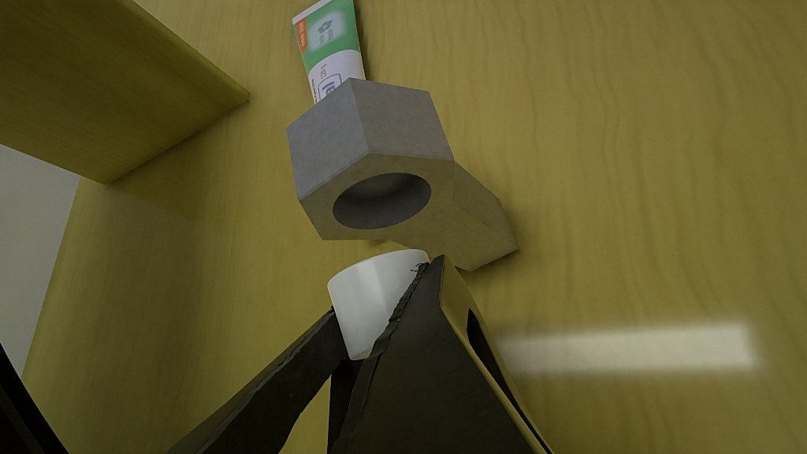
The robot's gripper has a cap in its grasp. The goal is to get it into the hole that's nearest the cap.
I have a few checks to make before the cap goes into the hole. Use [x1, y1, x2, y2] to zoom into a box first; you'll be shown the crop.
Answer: [180, 70, 450, 340]
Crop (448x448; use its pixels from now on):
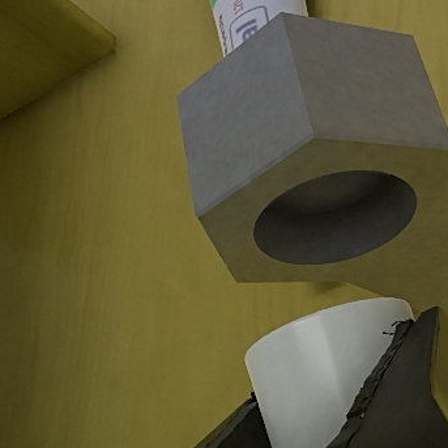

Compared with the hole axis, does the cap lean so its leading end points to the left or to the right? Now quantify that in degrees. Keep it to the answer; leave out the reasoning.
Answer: Left, 4°

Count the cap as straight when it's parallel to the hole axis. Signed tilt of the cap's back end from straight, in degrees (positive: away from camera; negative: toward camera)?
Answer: +8°

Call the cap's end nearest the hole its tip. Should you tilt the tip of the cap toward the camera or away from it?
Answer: away
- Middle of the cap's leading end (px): (328, 332)
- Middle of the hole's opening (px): (336, 221)
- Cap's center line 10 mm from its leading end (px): (349, 397)
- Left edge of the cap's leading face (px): (245, 360)
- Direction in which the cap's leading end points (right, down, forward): [-0.32, -0.89, 0.33]
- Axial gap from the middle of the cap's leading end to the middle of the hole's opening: 18 mm
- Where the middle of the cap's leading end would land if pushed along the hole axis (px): (303, 229)
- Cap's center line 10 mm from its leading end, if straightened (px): (343, 396)
